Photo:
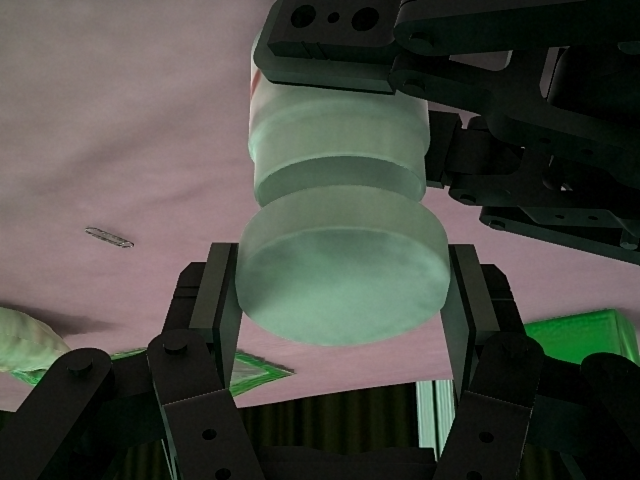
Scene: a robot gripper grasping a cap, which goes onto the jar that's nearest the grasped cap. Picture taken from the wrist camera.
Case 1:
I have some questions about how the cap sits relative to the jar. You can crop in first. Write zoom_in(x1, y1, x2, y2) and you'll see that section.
zoom_in(170, 0, 530, 360)
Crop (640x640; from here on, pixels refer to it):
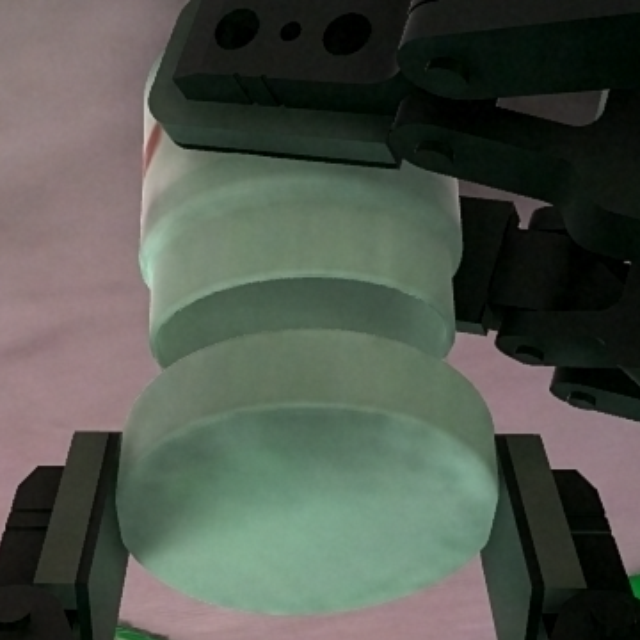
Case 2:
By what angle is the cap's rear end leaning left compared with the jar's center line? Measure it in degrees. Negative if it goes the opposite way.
0.4
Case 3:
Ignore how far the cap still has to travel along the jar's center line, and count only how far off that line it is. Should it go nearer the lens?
Yes
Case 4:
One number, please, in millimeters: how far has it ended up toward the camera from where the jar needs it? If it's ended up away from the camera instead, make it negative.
-2.3 mm
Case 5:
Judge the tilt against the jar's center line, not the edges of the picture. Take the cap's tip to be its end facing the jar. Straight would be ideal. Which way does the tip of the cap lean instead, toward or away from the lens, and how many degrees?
Away from the lens, 14.8°
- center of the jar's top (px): (303, 348)
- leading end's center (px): (307, 446)
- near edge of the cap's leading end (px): (304, 323)
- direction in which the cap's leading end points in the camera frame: [0.00, -0.80, 0.60]
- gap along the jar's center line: 14.9 mm
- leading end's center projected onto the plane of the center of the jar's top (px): (305, 354)
